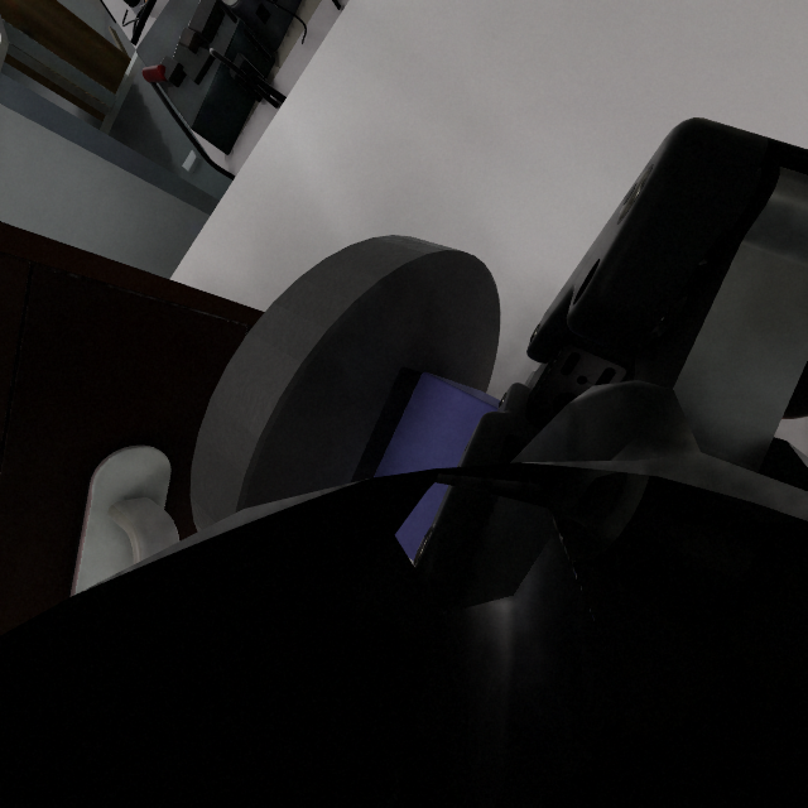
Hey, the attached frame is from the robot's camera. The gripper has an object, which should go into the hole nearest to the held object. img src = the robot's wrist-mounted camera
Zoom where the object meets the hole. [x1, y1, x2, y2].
[270, 250, 610, 590]
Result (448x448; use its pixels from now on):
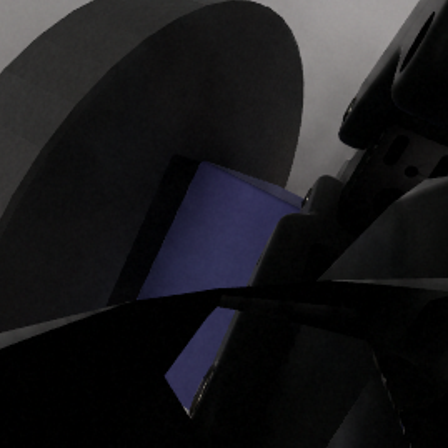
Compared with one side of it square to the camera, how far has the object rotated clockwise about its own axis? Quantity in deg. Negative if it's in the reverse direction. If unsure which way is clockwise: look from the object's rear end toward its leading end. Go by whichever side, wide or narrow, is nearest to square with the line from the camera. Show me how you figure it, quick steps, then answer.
Across its leading end, its midline runs from [166, 331] to [243, 173]
Square to the camera, that would run from [155, 332] to [250, 178]
So it's rolled about 15° counterclockwise
Answer: -15
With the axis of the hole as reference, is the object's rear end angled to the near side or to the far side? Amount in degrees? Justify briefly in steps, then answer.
If it were straight, the object would be seen about 69° from end-on
It's seen about 68° from end-on
Its rear end leans 69 - 68 = 1° to the near side, so its leading end points to the far side
Answer: Near side, 1 deg
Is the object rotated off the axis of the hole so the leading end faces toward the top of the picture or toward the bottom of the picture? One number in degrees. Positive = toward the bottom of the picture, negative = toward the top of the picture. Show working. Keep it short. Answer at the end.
Leading end at [203, 254]
10 mm back along its center line: [228, 270]
If it were straight, that would be at [229, 269]
The difference has a component of 0.5 px toward the bottom of the picture
At about 3.15 px/mm, that's 0.5 / 3.15 = 0.2 mm
Its rear end leans asin(0.2 / 10) = 1° that way, so its leading end points toward the top of the picture
Answer: -1
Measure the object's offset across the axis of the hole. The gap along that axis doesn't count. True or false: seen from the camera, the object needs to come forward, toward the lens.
True
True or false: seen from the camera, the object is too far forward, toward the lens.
False
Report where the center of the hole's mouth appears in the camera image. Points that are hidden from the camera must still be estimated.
[182, 256]
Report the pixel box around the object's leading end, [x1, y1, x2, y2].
[111, 158, 273, 348]
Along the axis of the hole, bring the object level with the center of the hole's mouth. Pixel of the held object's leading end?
[198, 251]
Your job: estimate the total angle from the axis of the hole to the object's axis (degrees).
2 deg
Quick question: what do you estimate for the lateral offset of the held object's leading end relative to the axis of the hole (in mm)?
10.3 mm
